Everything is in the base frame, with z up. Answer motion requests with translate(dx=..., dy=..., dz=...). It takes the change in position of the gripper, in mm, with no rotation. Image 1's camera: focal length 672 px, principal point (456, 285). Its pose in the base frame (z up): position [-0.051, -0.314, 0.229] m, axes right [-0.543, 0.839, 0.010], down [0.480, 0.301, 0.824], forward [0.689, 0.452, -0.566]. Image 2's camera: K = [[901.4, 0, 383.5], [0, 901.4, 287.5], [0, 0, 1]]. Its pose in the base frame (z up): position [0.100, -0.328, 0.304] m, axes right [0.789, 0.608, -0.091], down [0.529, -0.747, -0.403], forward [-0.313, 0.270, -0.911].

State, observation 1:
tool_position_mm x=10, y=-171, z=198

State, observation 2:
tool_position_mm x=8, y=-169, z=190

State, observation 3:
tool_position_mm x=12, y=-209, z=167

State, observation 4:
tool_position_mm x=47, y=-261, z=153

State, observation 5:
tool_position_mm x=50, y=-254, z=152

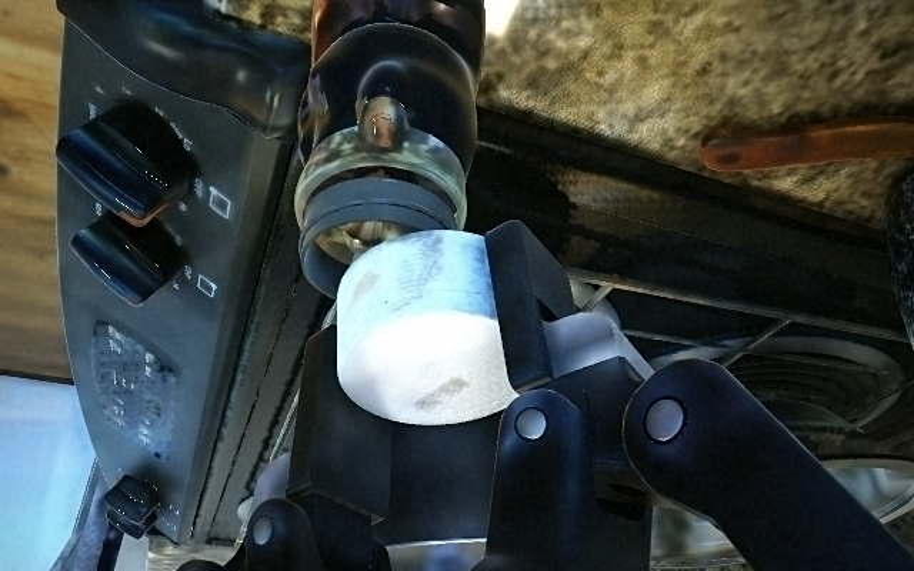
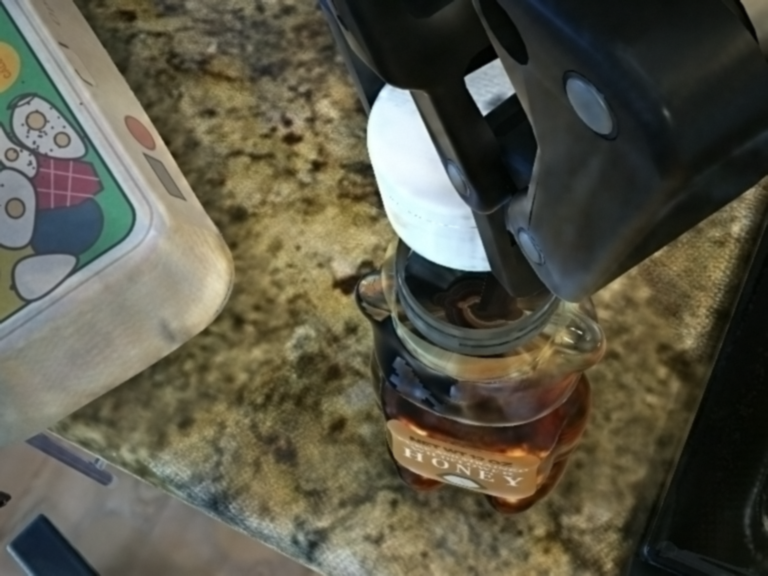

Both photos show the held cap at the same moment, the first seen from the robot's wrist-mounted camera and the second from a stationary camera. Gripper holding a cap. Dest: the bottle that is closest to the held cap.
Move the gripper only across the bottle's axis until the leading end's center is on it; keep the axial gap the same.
translate(dx=6, dy=-11, dz=0)
